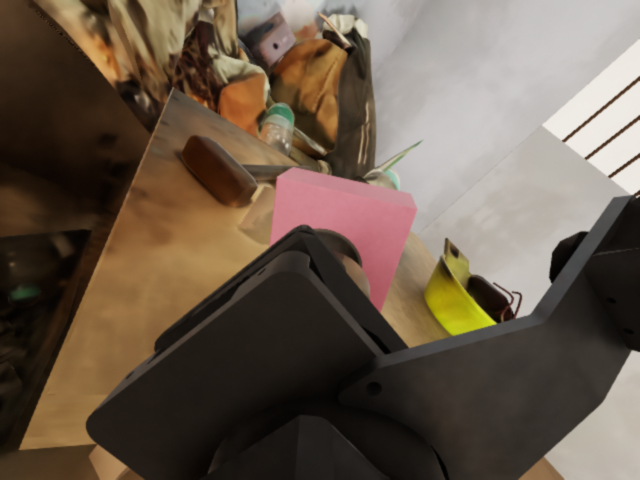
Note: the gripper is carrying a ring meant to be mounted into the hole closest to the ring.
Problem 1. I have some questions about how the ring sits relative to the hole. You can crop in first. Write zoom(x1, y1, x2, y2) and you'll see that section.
zoom(250, 180, 430, 360)
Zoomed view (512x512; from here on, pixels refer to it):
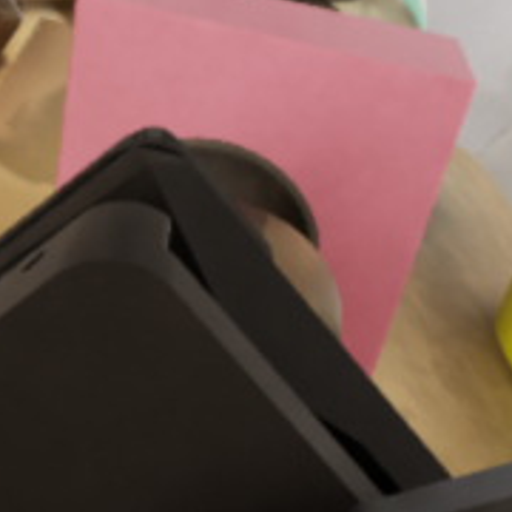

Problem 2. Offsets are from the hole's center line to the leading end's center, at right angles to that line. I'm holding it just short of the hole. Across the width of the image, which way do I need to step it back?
To the left.

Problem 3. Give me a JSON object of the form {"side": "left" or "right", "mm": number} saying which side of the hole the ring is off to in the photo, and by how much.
{"side": "right", "mm": 7.2}

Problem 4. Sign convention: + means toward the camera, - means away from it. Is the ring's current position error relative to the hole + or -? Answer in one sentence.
The error is +.
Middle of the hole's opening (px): [203, 244]
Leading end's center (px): [212, 311]
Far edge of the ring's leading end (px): [179, 404]
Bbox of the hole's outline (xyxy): [101, 146, 310, 333]
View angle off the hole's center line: 31°
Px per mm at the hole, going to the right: 3.7
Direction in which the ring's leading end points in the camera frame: [0.17, -0.40, 0.90]
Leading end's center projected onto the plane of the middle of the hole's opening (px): [238, 224]
